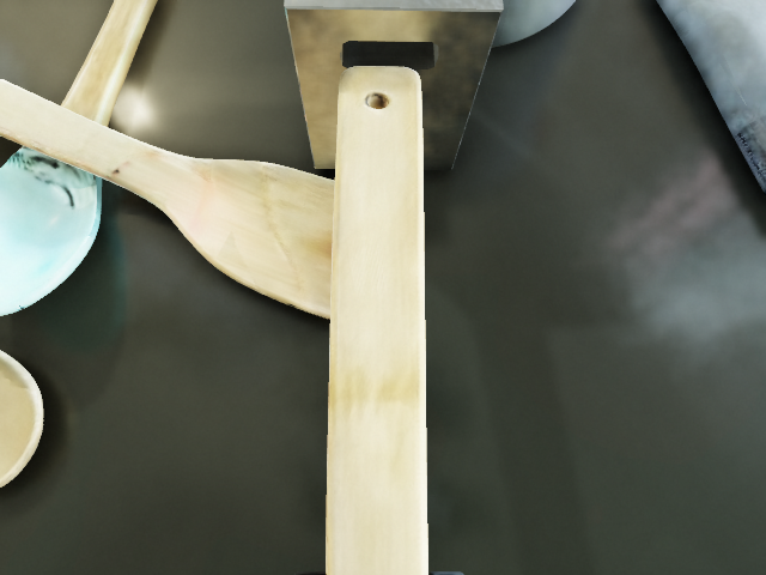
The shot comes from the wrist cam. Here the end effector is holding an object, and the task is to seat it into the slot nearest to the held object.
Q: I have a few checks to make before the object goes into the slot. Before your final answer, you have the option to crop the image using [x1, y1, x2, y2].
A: [220, 0, 610, 390]
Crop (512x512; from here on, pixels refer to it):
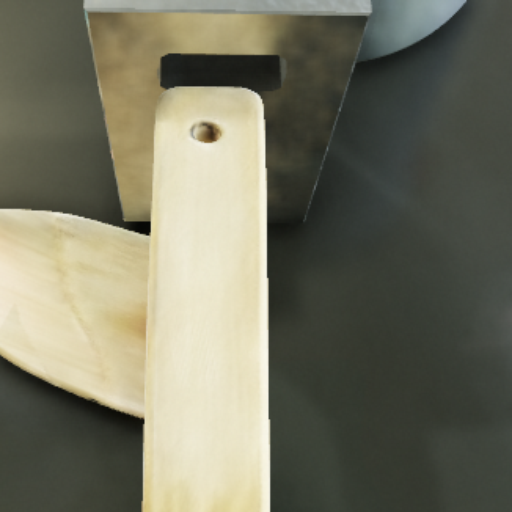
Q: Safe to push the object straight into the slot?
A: No. Tilt the object's tail end 11° to the far side, pivoting on its leading end. Move the object 3.0 mm right and 5.0 mm to the near side. Then push it straight in.
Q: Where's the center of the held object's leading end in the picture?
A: (209, 95)
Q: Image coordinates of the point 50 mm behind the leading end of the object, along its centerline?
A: (208, 261)
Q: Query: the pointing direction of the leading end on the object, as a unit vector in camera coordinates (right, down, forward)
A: [0.00, -0.89, 0.45]
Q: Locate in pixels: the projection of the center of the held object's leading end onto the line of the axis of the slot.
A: (221, 81)
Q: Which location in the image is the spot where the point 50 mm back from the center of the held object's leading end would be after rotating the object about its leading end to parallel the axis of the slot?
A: (211, 283)
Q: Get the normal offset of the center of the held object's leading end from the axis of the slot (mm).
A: 5.8 mm
